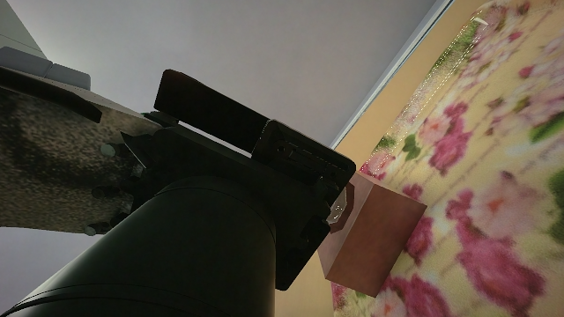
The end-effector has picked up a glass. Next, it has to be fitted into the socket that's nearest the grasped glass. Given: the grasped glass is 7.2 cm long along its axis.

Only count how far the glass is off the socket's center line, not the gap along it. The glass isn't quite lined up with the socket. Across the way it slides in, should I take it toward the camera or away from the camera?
toward
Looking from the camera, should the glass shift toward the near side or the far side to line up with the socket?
Near side
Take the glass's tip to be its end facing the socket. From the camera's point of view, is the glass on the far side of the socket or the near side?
The far side
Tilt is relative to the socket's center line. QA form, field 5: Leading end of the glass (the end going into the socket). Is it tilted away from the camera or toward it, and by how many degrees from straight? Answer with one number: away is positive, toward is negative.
16°
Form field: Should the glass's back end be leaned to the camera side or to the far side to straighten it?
The back end should be leaned 16° to the far side.
